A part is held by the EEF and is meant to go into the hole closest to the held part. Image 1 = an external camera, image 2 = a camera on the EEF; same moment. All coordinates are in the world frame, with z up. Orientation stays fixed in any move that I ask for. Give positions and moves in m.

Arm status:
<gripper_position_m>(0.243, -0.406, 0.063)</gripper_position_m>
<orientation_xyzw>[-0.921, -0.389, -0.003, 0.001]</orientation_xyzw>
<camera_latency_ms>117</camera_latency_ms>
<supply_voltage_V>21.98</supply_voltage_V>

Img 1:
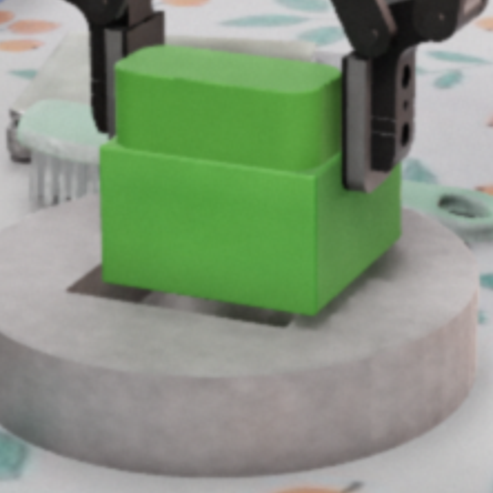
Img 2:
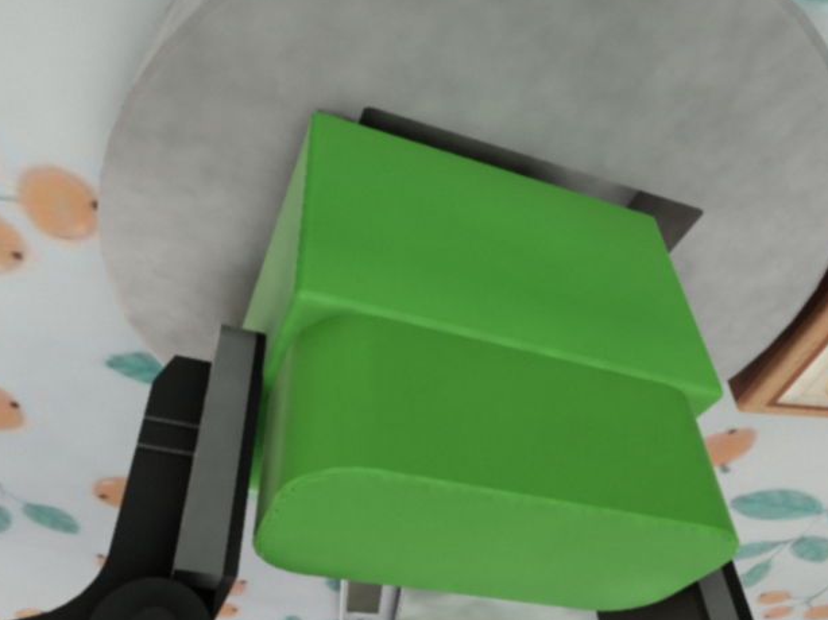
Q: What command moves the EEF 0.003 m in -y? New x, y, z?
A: (0.243, -0.409, 0.063)
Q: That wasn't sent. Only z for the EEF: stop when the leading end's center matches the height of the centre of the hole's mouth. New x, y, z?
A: (0.243, -0.406, 0.060)
